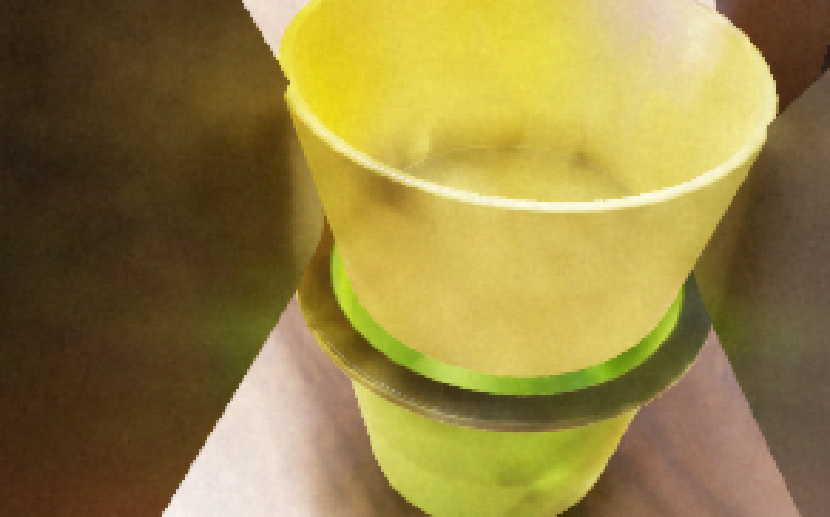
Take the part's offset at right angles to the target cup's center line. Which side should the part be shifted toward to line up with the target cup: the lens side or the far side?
the far side
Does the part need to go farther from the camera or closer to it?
Farther from the camera, by 4 mm.
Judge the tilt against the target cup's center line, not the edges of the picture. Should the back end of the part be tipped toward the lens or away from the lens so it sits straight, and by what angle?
Away from the lens, 4°
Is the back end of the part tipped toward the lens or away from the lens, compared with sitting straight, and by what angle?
Toward the lens, 4°
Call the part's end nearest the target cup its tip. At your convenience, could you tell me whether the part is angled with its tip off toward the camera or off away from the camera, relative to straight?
Away
